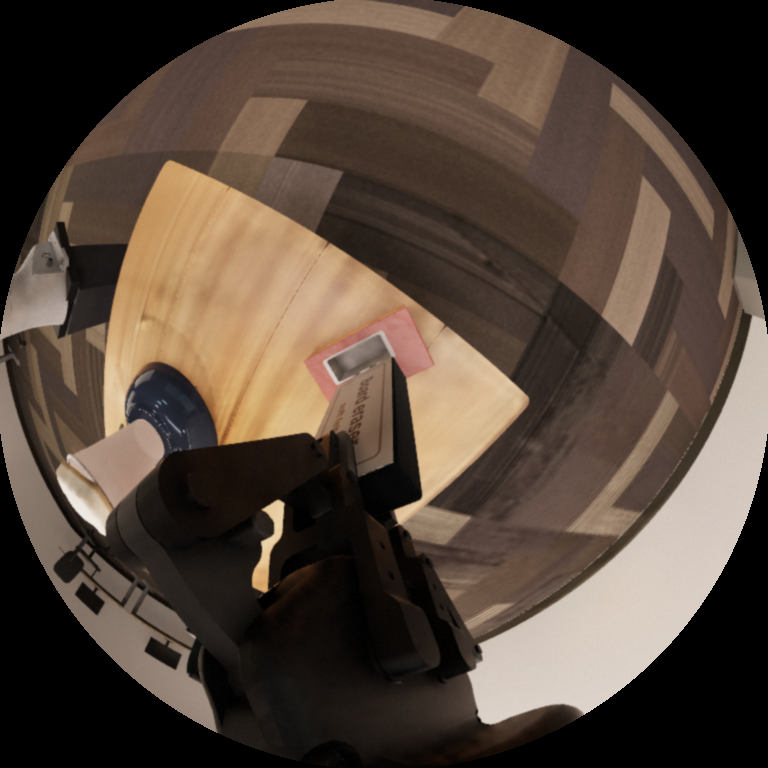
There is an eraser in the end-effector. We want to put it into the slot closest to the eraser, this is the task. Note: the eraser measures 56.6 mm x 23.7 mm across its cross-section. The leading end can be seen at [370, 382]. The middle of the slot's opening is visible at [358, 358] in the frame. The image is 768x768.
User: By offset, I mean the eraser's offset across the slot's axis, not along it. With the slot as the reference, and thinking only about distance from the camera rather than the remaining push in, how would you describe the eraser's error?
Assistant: Further from the camera than the target
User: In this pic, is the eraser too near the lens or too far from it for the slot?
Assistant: Too far
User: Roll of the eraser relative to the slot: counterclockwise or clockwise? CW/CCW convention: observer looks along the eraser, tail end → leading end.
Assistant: Counterclockwise
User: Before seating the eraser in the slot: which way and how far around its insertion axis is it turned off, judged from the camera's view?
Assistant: counterclockwise 4°
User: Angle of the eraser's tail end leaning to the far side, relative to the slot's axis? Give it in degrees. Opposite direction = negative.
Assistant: 1
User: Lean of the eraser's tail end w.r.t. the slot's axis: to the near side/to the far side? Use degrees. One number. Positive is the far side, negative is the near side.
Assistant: 1
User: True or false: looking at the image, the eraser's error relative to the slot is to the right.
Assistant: True
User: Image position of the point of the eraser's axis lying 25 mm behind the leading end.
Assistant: [368, 395]
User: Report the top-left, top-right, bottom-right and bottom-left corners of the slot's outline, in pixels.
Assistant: [326, 361], [379, 333], [391, 356], [339, 382]
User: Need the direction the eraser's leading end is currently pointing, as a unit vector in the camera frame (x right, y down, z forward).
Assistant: [0.02, -0.38, 0.92]
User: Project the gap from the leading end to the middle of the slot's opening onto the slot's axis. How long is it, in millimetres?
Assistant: Hard to tell from this far: roughly 24 to 51 mm. A closer look would settle it.
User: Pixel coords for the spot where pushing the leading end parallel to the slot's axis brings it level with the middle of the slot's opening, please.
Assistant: [372, 371]
